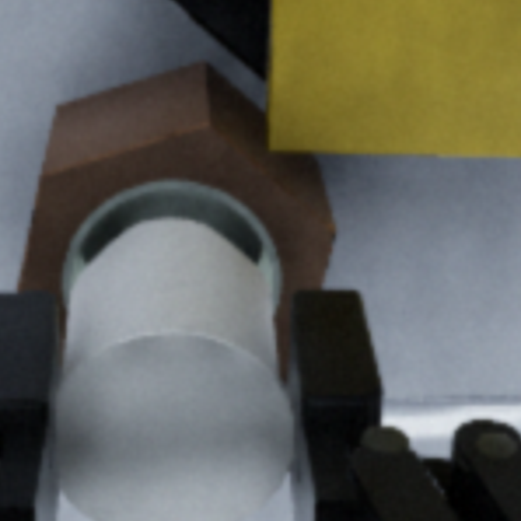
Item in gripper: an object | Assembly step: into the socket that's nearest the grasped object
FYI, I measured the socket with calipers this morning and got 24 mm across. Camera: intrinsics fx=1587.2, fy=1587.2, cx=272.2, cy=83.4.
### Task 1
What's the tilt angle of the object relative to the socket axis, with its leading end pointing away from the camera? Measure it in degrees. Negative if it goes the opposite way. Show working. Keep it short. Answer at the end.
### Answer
If it were straight, the object would be seen about 24° from end-on
It's seen about 31° from end-on
Its rear end leans 31 - 24 = 7° away from the camera, so its leading end points towards the camera
=> -7
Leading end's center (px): (170, 307)
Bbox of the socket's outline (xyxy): [71, 189, 272, 374]
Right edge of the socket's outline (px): (272, 282)
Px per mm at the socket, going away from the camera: 7.7
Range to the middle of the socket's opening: 19.3 cm
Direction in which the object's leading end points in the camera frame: [-0.06, -0.39, 0.92]
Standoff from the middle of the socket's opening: 6.0 mm
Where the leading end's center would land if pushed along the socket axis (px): (170, 286)
